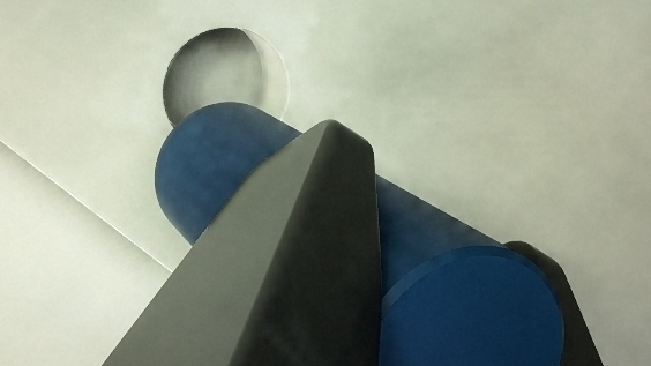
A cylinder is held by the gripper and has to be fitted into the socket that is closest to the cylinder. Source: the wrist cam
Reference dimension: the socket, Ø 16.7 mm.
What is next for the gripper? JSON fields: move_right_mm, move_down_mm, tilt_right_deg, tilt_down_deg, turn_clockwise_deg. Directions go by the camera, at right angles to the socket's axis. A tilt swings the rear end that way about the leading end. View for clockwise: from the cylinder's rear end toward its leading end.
{"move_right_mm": 5.3, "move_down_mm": -5.2, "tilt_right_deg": -6, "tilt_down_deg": -1, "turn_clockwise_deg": 0}
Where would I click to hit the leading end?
(223, 172)
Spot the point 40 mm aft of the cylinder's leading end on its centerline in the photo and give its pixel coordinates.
(397, 311)
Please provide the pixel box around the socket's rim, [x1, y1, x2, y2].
[163, 27, 288, 153]
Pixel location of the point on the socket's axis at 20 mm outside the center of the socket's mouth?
(265, 121)
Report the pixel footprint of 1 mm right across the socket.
7.4
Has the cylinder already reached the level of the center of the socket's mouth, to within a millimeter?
no
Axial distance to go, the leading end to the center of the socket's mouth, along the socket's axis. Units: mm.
21.7 mm
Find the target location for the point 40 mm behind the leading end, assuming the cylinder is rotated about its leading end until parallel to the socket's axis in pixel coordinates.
(343, 307)
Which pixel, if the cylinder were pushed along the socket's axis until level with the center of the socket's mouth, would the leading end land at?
(187, 132)
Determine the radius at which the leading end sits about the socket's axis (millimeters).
7.4 mm
